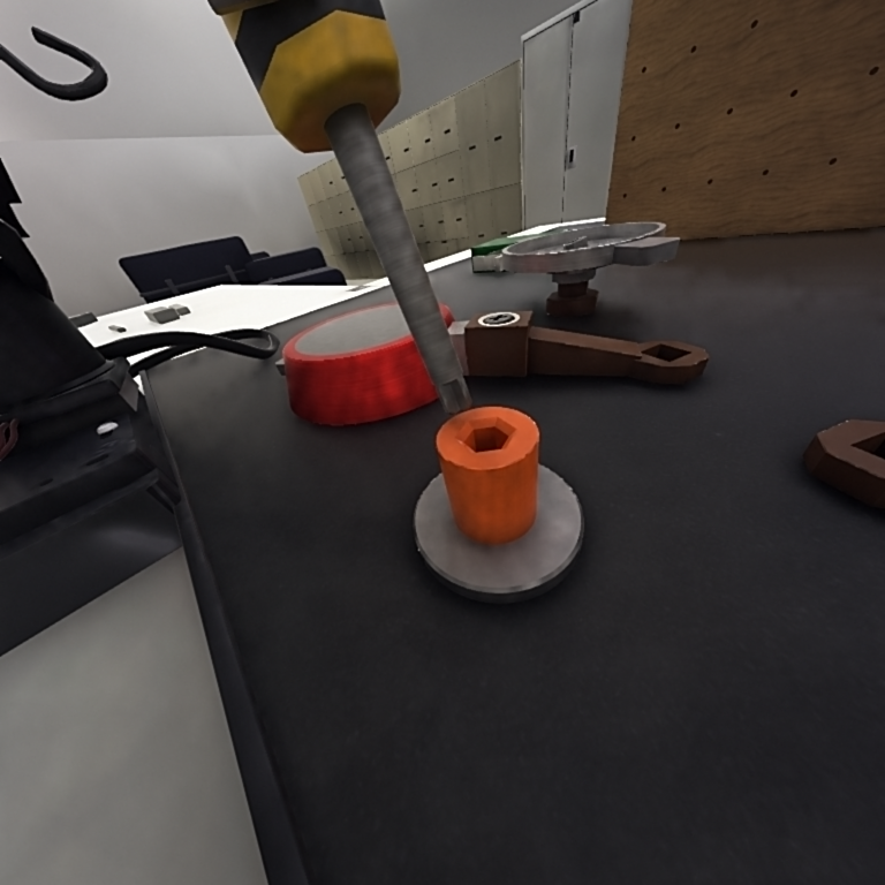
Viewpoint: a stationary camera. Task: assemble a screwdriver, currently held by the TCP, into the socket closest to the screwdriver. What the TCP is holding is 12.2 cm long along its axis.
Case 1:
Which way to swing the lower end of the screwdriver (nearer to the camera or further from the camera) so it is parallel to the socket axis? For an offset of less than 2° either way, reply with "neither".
further

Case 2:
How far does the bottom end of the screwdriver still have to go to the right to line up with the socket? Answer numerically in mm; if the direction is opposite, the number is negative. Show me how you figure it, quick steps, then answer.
Lower end at (459, 408), socket at (485, 433)
Gap along the axis ≈ 4.2 mm
Pushed straight in, it lands at (461, 420)
Its miss has a component of 21.7 px to the left
Scale that way ≈ 3.51 px/mm
Offset = 21.7 / 3.51 = 6.2 mm
Final answer: +6.2

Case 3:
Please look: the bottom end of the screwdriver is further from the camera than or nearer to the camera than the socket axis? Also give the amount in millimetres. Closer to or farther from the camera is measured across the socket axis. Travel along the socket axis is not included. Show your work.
Lower end at (459, 408), socket at (485, 433)
Gap along the axis ≈ 4.2 mm
Pushed straight in, it lands at (461, 420)
Its miss has a component of 16.6 px further from the camera
Scale that way ≈ 2.0 px/mm
Offset = 16.6 / 2.0 = 8.3 mm
Final answer: 8.3 mm further

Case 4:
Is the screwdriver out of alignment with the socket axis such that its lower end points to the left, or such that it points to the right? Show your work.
Lower end at (459, 408)
50 mm back along its center line: (379, 206)
If it were straight, that would be at (423, 185)
The difference has a component of 50.0 px to the left
At about 4.95 px/mm, that's 50.0 / 4.95 = 10.1 mm
Its top leans asin(10.1 / 50) = 12° that way, so its lower end points to the right
Final answer: right
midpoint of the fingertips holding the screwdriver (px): (299, 41)
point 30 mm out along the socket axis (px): (473, 322)
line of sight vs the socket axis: 53°
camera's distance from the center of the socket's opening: 8.4 cm
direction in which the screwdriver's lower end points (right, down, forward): [0.36, 0.80, 0.47]
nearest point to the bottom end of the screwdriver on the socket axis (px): (484, 421)
